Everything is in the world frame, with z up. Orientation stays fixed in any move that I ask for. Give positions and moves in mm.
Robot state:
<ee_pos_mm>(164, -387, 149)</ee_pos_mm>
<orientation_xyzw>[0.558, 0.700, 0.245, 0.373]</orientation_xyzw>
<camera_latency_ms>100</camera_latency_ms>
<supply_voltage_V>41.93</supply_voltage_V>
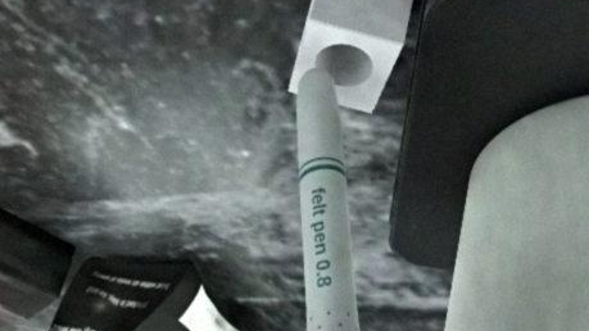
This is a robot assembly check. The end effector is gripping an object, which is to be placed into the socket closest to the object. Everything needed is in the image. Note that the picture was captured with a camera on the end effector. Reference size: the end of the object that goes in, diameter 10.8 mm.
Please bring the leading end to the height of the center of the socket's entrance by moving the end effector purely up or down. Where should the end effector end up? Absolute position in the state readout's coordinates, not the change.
(164, -387, 144)

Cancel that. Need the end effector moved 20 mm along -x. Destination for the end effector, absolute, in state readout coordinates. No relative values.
(144, -387, 149)
